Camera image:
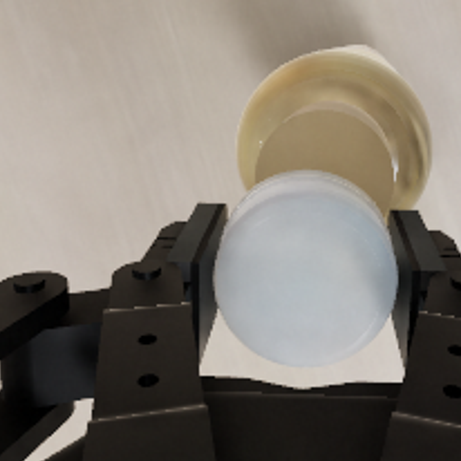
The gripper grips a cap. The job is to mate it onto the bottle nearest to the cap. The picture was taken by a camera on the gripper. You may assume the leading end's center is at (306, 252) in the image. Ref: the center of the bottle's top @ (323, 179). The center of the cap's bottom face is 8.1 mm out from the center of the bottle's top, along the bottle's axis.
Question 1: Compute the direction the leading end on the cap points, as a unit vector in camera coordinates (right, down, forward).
[0.00, -0.15, 0.99]
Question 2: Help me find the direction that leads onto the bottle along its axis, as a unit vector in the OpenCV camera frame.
[0.09, -0.13, 0.99]
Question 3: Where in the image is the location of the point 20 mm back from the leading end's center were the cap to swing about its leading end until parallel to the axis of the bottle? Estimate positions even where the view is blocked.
(297, 282)
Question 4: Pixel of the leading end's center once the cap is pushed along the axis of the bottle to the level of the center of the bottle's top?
(309, 241)
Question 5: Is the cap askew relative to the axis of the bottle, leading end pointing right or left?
Left
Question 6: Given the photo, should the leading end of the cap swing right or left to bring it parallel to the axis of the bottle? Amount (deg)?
Right, 5.2°
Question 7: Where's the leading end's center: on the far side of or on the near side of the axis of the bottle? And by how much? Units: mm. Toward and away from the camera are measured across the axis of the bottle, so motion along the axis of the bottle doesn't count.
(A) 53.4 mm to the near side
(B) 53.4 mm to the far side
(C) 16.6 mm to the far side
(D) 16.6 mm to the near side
C
